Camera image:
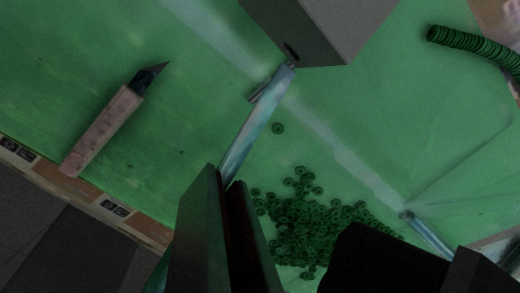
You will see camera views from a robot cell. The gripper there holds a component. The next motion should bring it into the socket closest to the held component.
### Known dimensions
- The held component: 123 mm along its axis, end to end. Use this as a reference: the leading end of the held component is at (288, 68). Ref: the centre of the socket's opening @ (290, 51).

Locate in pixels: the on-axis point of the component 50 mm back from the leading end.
(230, 164)

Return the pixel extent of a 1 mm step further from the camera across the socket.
0.9

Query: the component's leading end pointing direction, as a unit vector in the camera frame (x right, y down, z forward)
[0.52, -0.85, 0.04]

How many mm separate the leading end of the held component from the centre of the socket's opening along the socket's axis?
6.2 mm

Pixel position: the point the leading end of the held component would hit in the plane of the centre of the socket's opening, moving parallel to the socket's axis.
(297, 57)

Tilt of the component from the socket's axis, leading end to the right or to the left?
Left

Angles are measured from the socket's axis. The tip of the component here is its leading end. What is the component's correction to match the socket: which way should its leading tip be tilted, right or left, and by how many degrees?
Right, 8 degrees

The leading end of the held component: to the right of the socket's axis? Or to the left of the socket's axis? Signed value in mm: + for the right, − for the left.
4.0

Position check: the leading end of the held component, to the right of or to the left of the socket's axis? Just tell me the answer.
Right
